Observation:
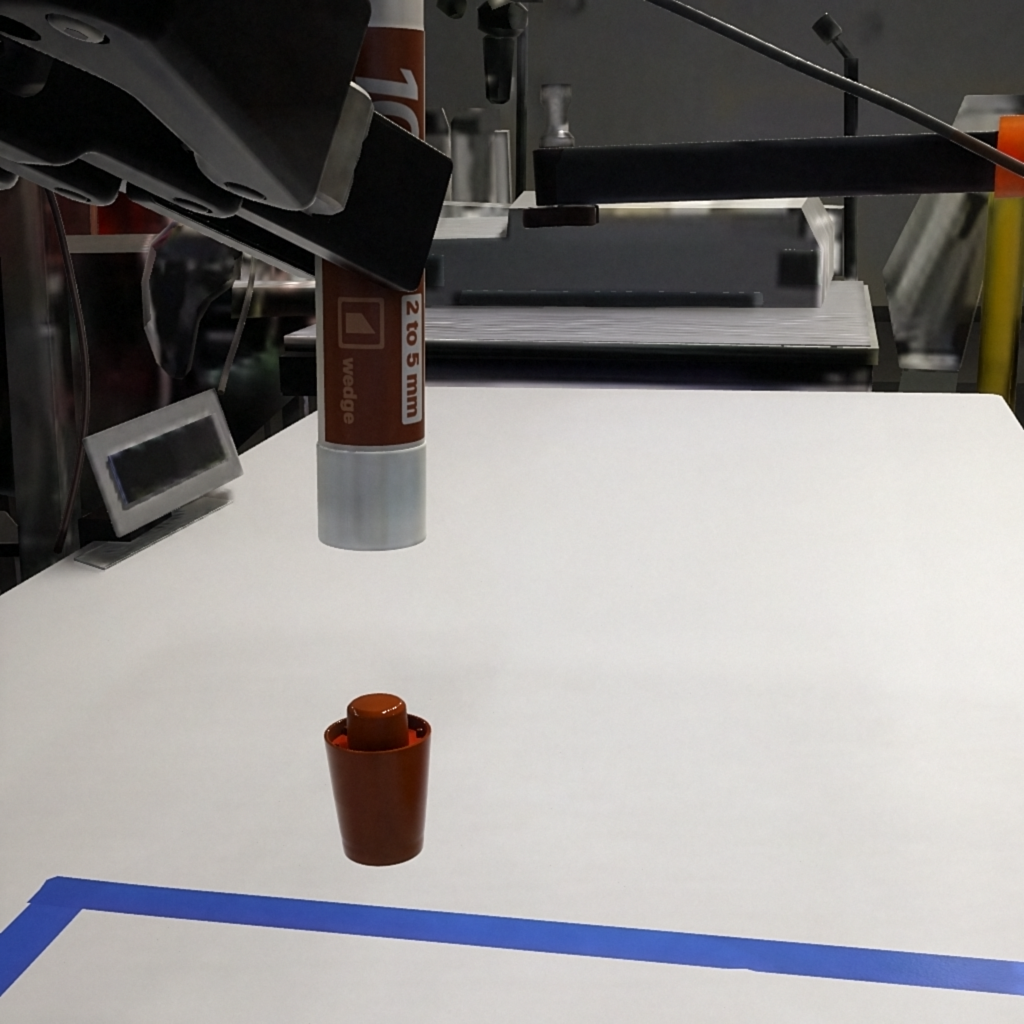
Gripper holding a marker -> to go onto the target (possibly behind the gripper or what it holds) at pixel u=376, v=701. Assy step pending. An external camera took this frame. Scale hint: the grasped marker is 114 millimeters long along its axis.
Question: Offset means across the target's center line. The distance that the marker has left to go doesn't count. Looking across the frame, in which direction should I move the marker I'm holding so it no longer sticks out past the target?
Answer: To the left.
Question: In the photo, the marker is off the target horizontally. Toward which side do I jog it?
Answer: The left side
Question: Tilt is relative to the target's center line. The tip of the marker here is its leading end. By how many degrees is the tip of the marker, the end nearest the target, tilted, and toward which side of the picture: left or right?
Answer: 2° to the left
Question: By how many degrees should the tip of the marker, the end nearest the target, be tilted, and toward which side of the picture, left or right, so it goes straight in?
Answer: 2° to the right
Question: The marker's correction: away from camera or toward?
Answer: Away from the camera.
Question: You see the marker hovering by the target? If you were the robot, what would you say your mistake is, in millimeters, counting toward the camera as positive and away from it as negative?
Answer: +4 mm
